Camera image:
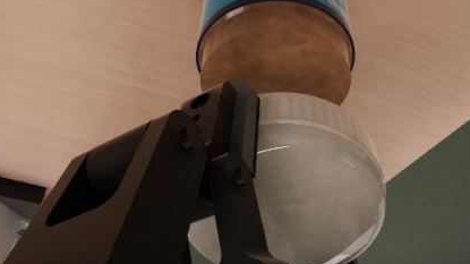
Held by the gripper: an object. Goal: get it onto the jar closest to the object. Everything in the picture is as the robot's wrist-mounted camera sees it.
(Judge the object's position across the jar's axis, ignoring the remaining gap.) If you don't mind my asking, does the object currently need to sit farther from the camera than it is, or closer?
closer
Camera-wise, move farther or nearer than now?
Nearer
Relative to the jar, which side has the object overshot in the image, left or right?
Right
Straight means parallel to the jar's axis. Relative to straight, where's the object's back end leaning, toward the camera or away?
It's leaning toward the camera.
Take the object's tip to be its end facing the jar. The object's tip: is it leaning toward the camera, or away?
away
